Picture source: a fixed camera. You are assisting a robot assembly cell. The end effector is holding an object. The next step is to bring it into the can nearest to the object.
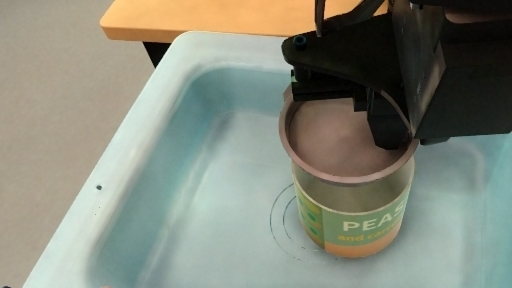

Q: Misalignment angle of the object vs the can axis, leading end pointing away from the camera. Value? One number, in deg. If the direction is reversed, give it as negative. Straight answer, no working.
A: 3
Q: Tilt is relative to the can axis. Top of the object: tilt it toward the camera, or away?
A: Away
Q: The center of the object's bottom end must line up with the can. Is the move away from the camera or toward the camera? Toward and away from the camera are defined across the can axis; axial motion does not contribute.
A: toward
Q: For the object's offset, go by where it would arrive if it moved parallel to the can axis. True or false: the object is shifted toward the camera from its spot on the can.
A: False
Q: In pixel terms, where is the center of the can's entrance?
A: [351, 160]
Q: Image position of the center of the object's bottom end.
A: [346, 134]
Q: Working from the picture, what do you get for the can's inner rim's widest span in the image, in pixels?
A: 119
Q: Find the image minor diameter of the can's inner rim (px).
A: 96
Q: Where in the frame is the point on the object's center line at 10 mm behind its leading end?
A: [347, 122]
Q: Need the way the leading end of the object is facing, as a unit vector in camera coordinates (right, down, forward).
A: [0.15, 0.55, 0.82]
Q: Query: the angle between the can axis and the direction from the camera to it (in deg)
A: 34
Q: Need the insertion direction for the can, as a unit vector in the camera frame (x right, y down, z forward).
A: [0.16, 0.59, 0.79]
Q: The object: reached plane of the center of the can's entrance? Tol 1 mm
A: no
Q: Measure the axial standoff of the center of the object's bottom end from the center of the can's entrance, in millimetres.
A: 17.5
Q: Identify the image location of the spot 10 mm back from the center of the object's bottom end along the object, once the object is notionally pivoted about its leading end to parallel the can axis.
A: [347, 121]
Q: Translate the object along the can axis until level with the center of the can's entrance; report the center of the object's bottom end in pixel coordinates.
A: [346, 154]
